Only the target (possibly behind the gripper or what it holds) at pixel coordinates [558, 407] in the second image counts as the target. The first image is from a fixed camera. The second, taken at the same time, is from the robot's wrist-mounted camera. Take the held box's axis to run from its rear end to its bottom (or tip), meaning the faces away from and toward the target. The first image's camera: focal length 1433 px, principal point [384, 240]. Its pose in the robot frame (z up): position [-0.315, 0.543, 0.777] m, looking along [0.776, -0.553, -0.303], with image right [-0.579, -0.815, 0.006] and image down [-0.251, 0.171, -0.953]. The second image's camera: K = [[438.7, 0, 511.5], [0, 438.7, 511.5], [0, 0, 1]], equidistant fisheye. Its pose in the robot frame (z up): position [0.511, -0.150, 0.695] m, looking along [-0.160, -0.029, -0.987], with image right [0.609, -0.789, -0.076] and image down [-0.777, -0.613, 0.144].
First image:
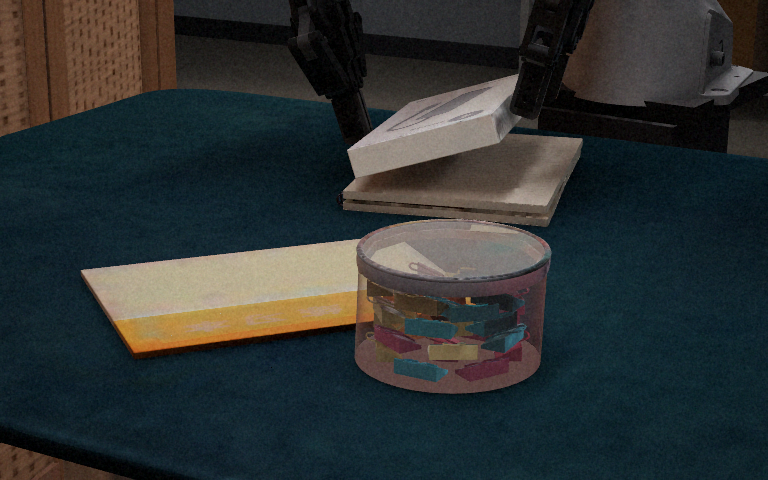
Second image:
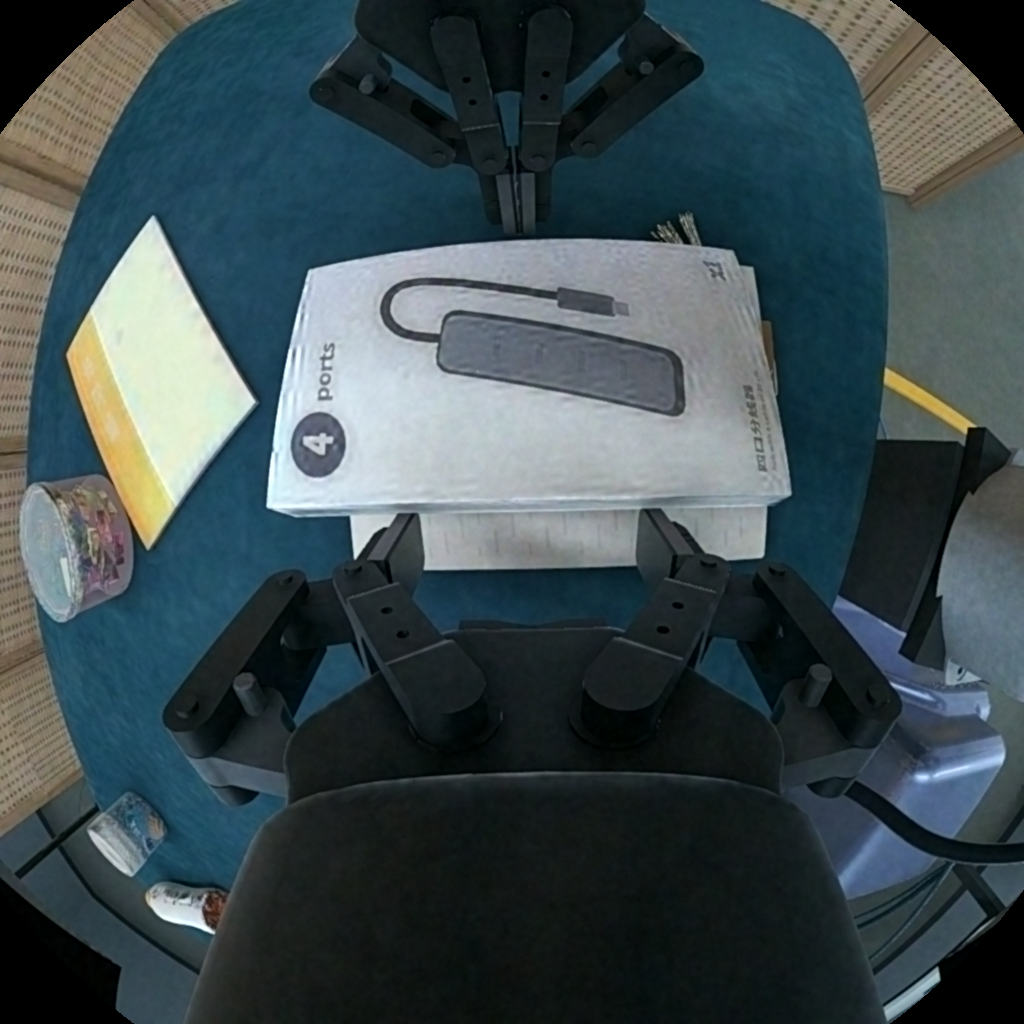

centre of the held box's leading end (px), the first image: [455, 133]
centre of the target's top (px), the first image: [471, 162]
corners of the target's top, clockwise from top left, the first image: [342, 190], [410, 126], [583, 138], [547, 206]
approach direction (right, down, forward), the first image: [-0.01, 0.95, 0.30]
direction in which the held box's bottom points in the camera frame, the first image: [0.28, 0.94, 0.20]
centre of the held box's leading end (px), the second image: [530, 375]
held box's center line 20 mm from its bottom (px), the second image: [528, 349]
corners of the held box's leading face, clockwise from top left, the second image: [327, 294], [728, 280], [774, 506], [295, 517]
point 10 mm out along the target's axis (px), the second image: [558, 405]
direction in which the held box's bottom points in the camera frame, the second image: [0.06, 0.16, 0.98]
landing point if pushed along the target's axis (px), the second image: [532, 384]
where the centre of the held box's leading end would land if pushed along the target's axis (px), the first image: [454, 164]
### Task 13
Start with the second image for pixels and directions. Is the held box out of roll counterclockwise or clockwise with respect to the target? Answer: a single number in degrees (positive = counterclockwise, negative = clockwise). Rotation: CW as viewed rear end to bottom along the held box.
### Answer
0
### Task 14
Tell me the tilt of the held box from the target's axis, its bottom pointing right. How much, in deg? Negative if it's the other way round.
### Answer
-1
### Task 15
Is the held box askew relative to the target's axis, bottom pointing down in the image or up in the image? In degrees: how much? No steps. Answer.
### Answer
down, 18°
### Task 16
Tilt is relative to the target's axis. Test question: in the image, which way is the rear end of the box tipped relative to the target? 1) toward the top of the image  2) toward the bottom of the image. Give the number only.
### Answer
1
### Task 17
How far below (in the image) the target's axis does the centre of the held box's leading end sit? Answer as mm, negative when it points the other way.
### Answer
-10.9
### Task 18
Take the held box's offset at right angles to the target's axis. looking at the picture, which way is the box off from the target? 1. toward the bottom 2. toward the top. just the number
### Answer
2
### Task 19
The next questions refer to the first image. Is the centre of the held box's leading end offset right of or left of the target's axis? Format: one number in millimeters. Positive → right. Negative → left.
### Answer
-13.4
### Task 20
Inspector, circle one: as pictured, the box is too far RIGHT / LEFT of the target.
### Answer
Left
